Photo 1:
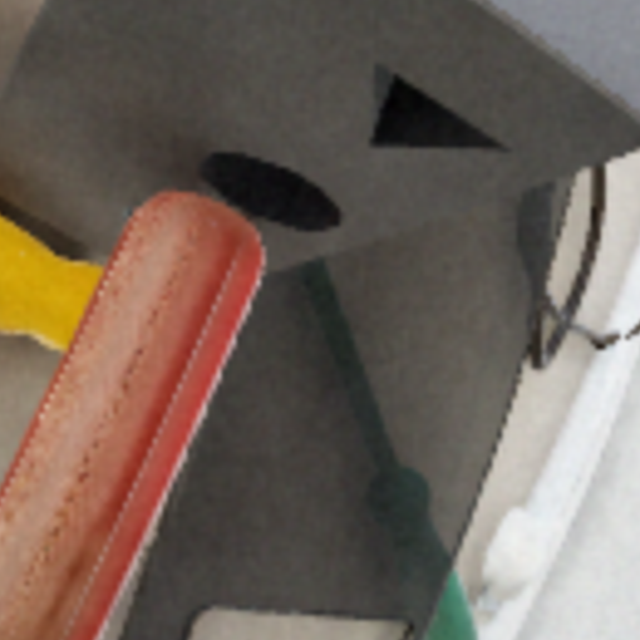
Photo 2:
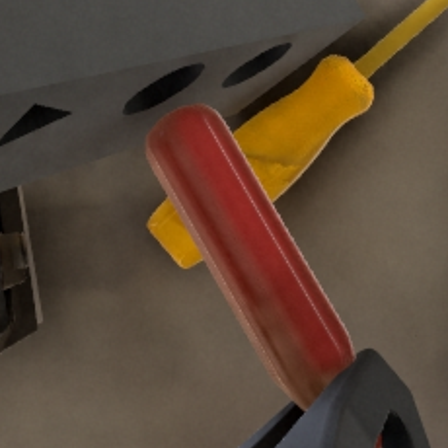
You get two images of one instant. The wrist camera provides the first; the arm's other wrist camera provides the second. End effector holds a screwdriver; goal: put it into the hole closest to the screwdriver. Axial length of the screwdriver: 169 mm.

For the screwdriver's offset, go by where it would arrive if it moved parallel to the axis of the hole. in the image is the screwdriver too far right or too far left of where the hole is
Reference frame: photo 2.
too far left
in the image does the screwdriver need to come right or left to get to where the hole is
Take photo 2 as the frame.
right
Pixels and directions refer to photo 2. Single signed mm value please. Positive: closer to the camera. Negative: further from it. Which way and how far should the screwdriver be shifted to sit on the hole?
6.3
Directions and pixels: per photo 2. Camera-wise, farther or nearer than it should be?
Farther
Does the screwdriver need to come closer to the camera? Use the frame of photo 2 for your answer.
Yes.
